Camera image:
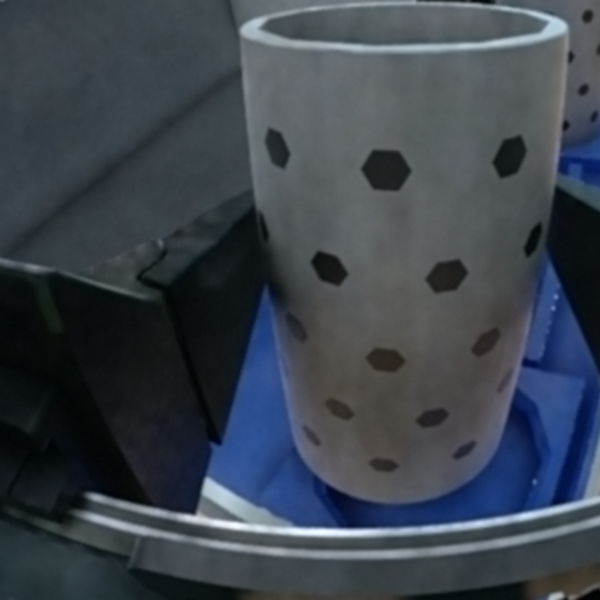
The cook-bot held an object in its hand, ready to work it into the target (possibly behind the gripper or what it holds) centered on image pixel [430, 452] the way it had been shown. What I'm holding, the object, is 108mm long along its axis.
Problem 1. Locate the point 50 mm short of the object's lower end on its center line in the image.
(402,284)
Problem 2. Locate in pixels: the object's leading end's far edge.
(383,348)
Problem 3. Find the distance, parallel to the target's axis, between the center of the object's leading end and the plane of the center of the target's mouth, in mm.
9.1 mm
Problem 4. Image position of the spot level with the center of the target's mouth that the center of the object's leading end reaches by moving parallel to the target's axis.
(400,427)
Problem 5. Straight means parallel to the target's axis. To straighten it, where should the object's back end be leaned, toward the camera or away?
It should be leaned toward the camera.
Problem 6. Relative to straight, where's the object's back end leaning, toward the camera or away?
It's leaning away from the camera.
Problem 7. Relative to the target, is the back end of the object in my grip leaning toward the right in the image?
Yes
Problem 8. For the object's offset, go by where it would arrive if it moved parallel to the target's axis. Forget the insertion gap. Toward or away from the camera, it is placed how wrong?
Too far away from the camera
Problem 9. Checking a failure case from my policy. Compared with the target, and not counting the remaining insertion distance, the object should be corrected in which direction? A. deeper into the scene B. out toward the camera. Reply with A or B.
B
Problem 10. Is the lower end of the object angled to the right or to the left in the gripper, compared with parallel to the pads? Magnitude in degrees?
right, 0.1°
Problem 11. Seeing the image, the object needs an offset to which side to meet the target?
The right
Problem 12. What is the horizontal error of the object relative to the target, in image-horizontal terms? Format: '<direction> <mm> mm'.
left 7.1 mm
